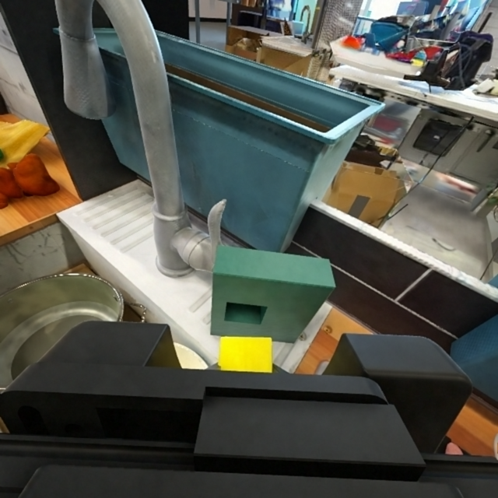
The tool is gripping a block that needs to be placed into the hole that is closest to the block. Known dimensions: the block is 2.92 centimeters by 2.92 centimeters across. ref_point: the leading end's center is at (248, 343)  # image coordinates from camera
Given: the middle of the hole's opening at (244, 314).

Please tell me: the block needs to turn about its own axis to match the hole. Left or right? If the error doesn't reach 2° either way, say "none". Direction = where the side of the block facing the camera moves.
right
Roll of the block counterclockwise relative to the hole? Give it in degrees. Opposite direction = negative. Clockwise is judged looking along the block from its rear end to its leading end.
13
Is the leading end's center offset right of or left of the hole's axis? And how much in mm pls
right, 3.6 mm
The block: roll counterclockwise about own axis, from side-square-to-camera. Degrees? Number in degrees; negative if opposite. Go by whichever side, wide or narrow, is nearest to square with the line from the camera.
6
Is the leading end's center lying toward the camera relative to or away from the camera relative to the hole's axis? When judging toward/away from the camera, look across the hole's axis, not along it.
toward
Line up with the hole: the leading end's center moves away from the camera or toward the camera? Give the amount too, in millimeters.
away, 19.5 mm
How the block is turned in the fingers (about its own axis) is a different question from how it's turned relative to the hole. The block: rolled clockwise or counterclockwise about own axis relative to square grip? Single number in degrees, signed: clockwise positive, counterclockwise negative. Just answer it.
-7
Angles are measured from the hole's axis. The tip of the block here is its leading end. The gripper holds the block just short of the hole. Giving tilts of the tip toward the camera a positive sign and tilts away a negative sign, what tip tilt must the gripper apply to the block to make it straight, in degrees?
-9°
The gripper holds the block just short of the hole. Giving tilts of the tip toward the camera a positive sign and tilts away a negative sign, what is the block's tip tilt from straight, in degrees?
+9°
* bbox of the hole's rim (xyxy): [224, 301, 267, 324]
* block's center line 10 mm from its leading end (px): (247, 360)
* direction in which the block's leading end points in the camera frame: [0.04, -0.82, 0.57]
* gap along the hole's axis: 29.7 mm
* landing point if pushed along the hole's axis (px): (250, 301)
